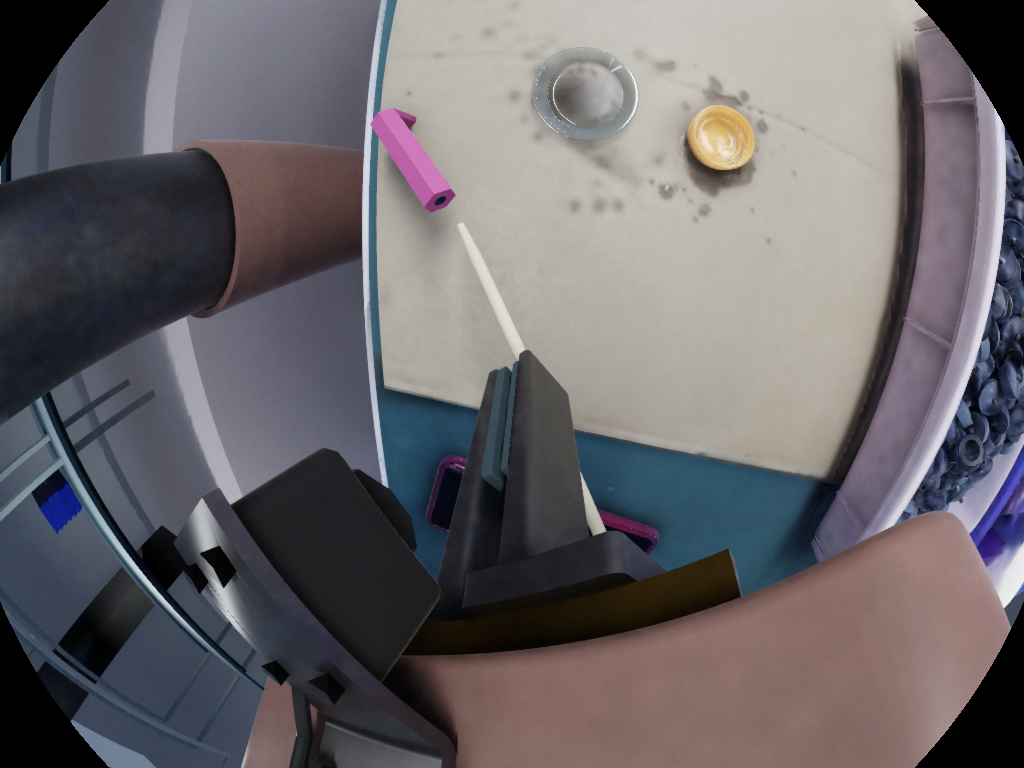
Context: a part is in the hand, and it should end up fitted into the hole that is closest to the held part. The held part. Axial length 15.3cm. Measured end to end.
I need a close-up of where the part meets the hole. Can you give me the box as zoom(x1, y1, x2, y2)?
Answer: zoom(420, 150, 540, 270)
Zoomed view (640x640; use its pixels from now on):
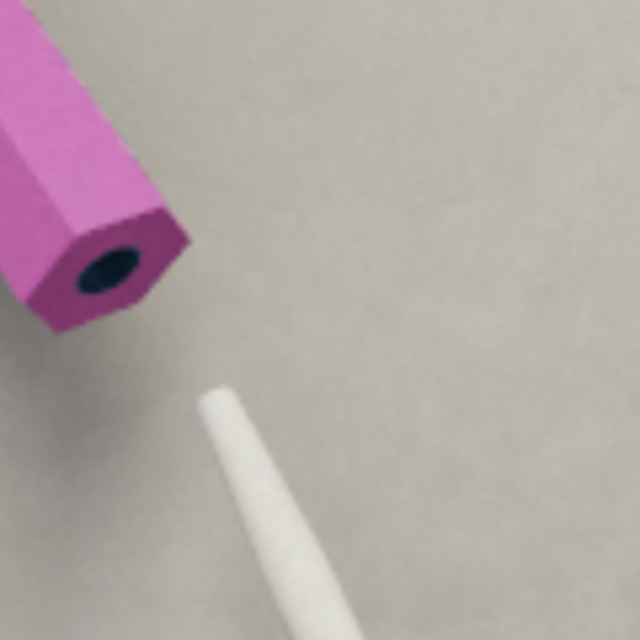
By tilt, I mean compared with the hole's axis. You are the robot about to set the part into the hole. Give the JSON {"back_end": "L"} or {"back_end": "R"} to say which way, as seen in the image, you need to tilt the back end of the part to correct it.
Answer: {"back_end": "R"}
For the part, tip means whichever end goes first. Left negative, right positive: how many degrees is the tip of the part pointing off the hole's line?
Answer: 6°
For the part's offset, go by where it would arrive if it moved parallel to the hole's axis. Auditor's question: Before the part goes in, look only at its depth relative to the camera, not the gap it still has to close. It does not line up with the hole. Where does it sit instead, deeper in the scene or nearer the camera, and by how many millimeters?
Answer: Nearer the camera, 4.9 mm
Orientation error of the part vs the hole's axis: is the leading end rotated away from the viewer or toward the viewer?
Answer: away
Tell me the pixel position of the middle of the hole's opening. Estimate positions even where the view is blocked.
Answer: (108, 271)
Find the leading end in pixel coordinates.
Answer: (214, 399)
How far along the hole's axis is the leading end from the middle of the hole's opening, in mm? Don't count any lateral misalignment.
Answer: 17.6 mm
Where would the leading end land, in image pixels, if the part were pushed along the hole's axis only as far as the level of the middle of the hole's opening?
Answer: (106, 238)
